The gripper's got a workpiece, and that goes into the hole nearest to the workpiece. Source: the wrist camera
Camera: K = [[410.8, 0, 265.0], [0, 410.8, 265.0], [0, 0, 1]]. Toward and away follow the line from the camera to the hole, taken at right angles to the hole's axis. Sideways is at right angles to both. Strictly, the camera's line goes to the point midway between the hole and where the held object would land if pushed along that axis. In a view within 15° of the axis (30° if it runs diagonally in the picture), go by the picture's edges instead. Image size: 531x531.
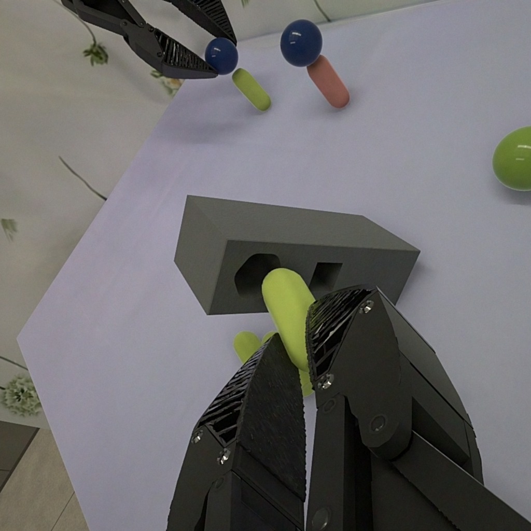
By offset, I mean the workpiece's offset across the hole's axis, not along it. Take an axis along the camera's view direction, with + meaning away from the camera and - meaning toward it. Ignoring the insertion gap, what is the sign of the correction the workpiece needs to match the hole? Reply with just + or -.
-

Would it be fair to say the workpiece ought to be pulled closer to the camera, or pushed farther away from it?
pulled

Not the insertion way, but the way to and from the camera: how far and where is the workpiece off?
6.4 mm too far from the camera

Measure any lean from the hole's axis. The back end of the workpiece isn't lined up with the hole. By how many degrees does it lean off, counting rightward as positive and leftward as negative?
-11°

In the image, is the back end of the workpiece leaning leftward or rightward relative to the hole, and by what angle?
Leftward, 11°

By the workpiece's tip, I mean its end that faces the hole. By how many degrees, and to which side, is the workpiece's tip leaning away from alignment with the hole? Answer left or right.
11 degrees, right

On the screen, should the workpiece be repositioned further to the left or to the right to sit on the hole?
It should be repositioned further to the left.

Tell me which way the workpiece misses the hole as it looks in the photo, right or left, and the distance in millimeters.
Right, 5.5 millimeters
